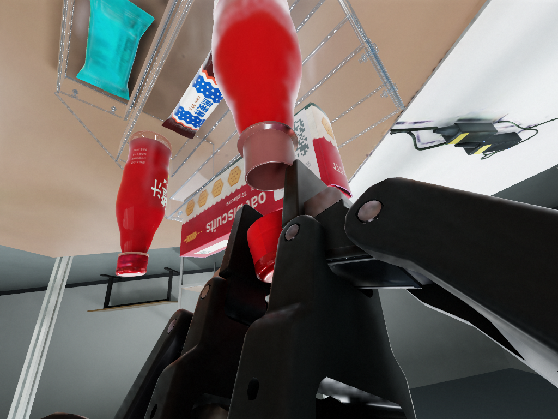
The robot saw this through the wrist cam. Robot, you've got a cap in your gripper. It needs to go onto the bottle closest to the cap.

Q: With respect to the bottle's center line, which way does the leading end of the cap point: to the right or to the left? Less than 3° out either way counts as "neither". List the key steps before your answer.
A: Leading end at (279, 226)
10 mm back along its center line: (287, 248)
If it were straight, that would be at (283, 250)
The difference has a component of 4.2 px to the right
At about 2.54 px/mm, that's 4.2 / 2.54 = 1.7 mm
Its back end leans asin(1.7 / 10) = 10° that way, so its leading end points to the left
So: left
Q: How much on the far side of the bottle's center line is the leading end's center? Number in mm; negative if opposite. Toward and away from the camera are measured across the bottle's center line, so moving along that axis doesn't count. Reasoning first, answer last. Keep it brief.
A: Leading end at (279, 226), bottle at (272, 178)
Gap along the axis ≈ 21.4 mm
Pushed straight on, it lands at (273, 182)
Its miss has a component of 4.8 px further from the camera
Scale that way ≈ 1.19 px/mm
Offset = 4.8 / 1.19 = 4.0 mm
So: +4.0
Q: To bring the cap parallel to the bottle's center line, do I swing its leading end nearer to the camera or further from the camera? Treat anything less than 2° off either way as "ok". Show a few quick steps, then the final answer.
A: Leading end at (279, 226)
10 mm back along its center line: (287, 248)
If it were straight, that would be at (283, 250)
The difference has a component of 0.7 px nearer to the camera
At about 0.57 px/mm, that's 0.7 / 0.57 = 1.2 mm
Its back end leans asin(1.2 / 10) = 7° that way, so its leading end points further from the camera
So: nearer
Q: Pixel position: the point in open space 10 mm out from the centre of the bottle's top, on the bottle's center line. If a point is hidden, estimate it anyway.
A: (274, 198)
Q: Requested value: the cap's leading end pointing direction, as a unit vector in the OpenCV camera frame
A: [-0.28, -0.82, 0.50]
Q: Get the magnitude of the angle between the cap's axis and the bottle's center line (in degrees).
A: 12°
